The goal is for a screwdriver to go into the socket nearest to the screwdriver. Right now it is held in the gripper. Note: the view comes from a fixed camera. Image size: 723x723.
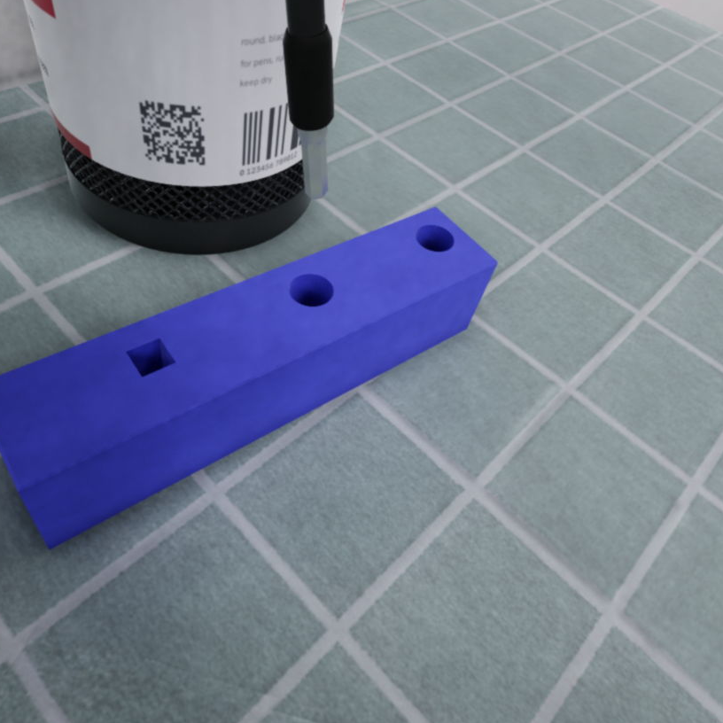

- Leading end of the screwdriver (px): (316, 194)
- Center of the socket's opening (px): (311, 289)
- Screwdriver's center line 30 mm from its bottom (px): (305, 38)
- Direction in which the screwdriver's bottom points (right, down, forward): [0.03, 0.65, 0.76]
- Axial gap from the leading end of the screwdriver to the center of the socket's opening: 30.1 mm
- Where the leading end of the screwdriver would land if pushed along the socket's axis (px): (300, 299)
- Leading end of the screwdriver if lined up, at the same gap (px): (328, 185)
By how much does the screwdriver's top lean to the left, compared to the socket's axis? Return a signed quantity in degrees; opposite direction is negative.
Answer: 10
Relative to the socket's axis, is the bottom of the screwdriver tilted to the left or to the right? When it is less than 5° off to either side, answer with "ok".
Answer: Right
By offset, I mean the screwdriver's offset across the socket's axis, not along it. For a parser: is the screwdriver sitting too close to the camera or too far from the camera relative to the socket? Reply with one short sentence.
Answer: It is too close to the camera.
